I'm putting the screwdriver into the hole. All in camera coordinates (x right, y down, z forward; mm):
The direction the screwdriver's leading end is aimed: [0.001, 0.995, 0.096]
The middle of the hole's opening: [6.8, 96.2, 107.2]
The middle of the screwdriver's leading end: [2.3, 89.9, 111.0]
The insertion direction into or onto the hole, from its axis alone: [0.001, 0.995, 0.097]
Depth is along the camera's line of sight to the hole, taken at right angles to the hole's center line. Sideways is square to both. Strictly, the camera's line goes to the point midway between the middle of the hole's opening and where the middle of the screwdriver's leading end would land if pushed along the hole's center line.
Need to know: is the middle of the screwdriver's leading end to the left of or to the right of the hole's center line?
Left
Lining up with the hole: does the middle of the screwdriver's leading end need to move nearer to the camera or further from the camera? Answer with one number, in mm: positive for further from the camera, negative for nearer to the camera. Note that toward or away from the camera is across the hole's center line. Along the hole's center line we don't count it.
-4
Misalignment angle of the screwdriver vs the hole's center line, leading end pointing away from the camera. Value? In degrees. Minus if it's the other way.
0
